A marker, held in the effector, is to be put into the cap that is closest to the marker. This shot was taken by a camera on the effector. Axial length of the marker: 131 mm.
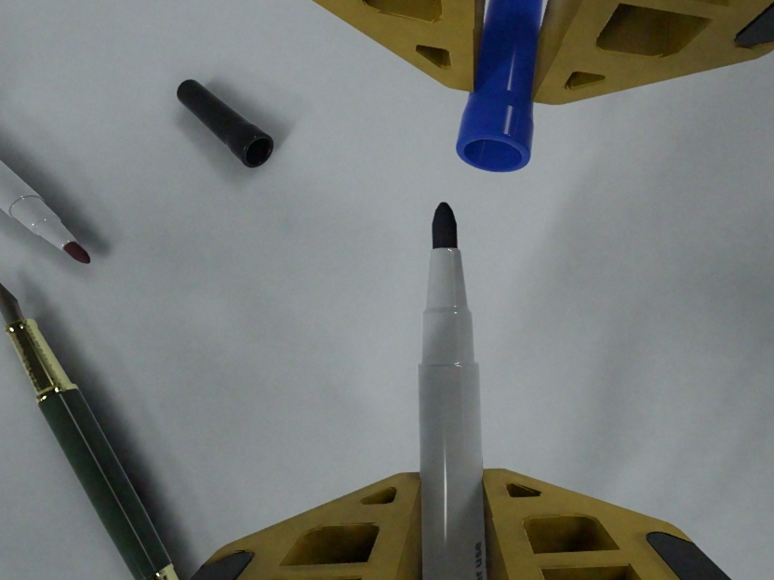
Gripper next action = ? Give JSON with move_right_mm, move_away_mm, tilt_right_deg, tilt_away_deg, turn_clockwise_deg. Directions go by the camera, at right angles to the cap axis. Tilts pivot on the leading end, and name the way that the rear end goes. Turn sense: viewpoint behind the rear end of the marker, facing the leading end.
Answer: {"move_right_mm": 7.5, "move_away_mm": 0.2, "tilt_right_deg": -11, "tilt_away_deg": -7, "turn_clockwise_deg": 0}

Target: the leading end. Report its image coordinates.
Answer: [443, 202]

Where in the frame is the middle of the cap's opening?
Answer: [492, 155]

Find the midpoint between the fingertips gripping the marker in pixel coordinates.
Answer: [452, 492]

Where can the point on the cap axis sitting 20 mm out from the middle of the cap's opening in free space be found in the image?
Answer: [476, 260]

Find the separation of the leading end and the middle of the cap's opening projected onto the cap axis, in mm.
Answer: 10.4

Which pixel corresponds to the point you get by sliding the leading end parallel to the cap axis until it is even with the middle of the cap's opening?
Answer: [452, 147]
